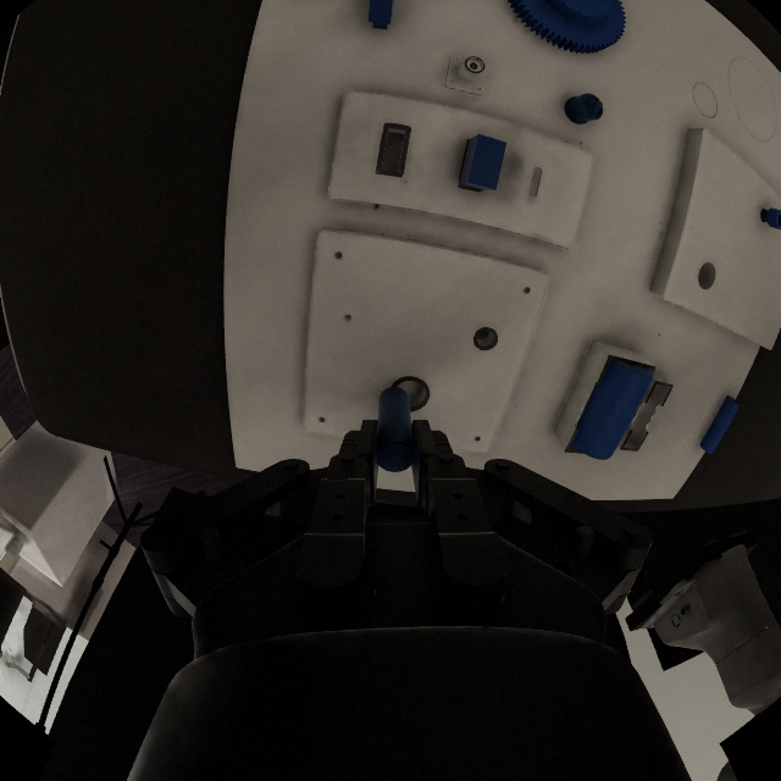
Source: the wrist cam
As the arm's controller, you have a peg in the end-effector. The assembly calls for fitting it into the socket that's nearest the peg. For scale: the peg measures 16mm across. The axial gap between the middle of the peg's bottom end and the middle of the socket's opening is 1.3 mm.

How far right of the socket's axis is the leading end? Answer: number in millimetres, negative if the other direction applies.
-8.4

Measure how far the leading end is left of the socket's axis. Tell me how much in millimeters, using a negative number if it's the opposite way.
8.4

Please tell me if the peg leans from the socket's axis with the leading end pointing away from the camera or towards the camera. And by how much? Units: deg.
Away, 3.8°

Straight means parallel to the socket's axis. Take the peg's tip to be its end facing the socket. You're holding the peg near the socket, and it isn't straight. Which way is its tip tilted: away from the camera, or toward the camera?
away
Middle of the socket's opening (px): (409, 394)
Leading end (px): (393, 400)
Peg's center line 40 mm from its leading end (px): (395, 443)
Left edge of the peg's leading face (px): (378, 401)
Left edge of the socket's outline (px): (393, 396)
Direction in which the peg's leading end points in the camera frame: [0.00, -0.45, 0.89]
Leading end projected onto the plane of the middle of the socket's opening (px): (393, 398)
